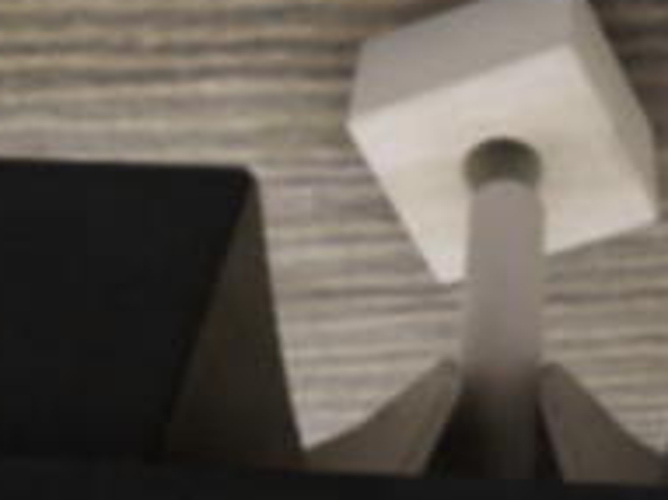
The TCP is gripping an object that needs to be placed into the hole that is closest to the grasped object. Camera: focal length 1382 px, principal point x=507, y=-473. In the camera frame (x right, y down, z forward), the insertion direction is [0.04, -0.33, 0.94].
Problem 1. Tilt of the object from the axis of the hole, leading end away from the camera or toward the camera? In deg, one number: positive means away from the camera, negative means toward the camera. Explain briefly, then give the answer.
Leading end at x=506, y=205
30 mm back along its center line: x=495, y=457
If it were straight, that would be at x=495, y=453
The difference has a component of 4.0 px away from the camera
At about 7.47 px/mm, that's 4.0 / 7.47 = 0.5 mm
Its rear end leans asin(0.5 / 30) = 1° that way, so its leading end points toward the camera
Answer: -1
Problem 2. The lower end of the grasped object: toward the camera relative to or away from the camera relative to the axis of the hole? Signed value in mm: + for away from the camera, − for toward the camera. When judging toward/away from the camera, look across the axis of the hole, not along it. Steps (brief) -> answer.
Leading end at x=506, y=205, hole at x=503, y=172
Gap along the axis ≈ 8.0 mm
Pushed straight in, it lands at x=509, y=153
Its miss has a component of 19.2 px toward the camera
Scale that way ≈ 6.44 px/mm
Offset = 19.2 / 6.44 = 3.0 mm
Answer: -3.0
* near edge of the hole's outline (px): x=505, y=140
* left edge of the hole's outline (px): x=463, y=170
